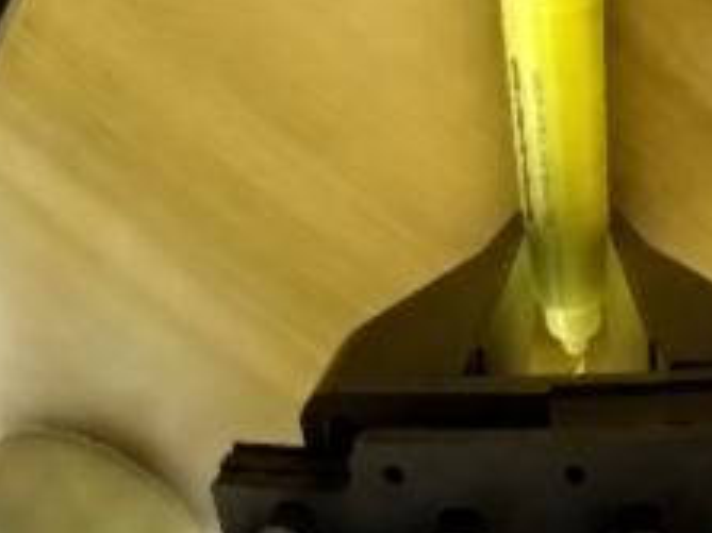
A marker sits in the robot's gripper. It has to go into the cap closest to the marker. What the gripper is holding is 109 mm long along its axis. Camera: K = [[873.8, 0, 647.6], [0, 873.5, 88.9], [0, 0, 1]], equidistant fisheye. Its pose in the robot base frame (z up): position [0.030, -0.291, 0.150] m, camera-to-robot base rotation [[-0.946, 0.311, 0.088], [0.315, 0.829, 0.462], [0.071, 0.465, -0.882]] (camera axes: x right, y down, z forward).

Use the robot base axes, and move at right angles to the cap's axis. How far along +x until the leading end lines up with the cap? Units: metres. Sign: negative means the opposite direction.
0.0061
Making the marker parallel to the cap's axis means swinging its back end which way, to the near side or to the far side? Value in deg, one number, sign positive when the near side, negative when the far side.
1
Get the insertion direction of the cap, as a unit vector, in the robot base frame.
[0.30, 0.95, 0.00]
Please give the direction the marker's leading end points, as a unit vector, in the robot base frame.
[0.31, 0.95, 0.01]
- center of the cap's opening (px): (548, 357)
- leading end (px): (576, 352)
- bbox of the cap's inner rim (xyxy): [520, 338, 576, 377]
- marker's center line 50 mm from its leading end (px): (561, 164)
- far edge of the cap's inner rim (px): (546, 338)
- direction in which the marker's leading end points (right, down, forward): [0.01, 0.89, 0.45]
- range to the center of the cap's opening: 19.9 cm
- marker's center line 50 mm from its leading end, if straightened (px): (560, 166)
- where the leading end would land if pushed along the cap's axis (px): (576, 354)
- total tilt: 1°
